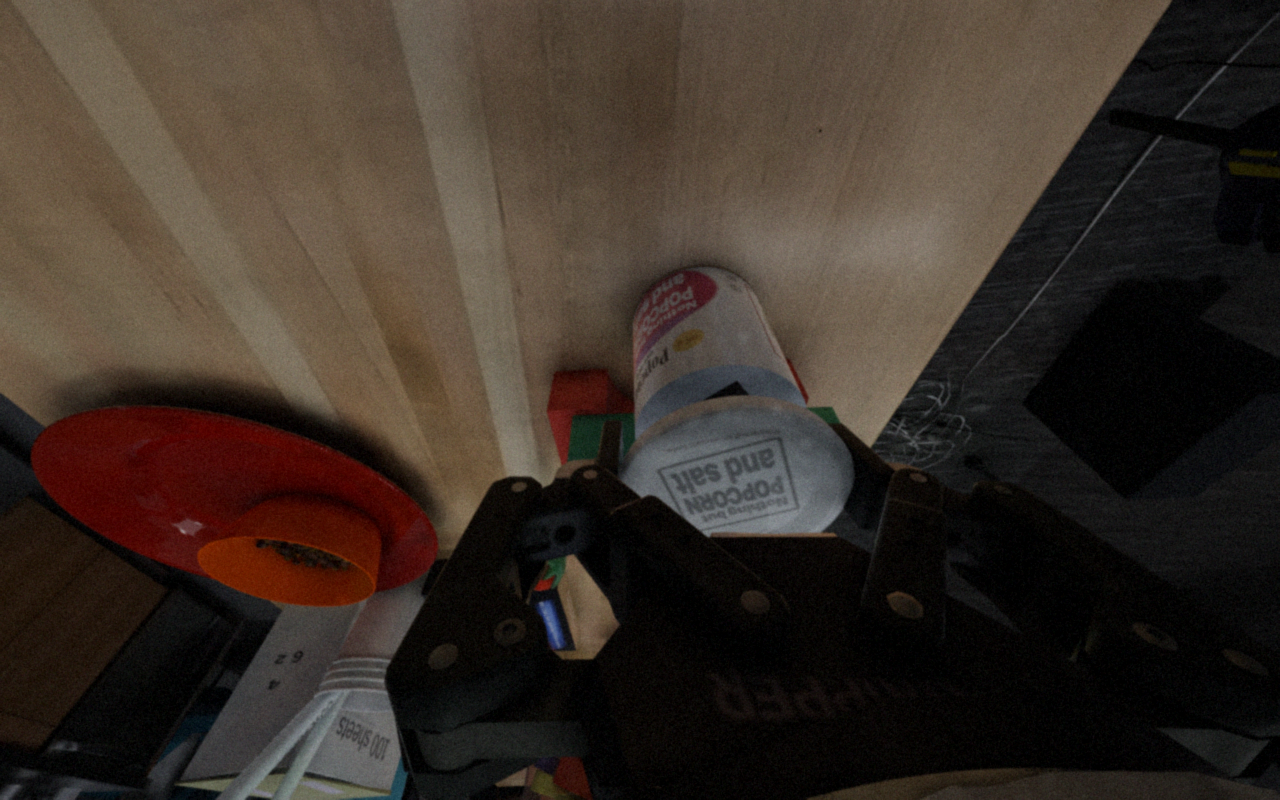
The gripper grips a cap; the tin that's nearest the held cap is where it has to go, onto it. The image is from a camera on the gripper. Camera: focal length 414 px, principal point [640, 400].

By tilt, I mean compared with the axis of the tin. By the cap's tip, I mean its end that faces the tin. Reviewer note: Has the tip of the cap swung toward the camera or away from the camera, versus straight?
The tip has swung 6° away from the camera.

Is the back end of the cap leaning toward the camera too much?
Yes

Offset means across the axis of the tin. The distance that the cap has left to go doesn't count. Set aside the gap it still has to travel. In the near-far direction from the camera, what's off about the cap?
It's too near the camera.

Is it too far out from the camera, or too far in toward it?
Too far in toward the camera, 12.9 mm.

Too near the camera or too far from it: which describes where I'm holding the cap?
Too near the camera.

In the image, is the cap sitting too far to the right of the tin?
No

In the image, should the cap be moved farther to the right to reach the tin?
Yes

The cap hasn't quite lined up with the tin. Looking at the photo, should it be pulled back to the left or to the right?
It should be pulled back to the right.
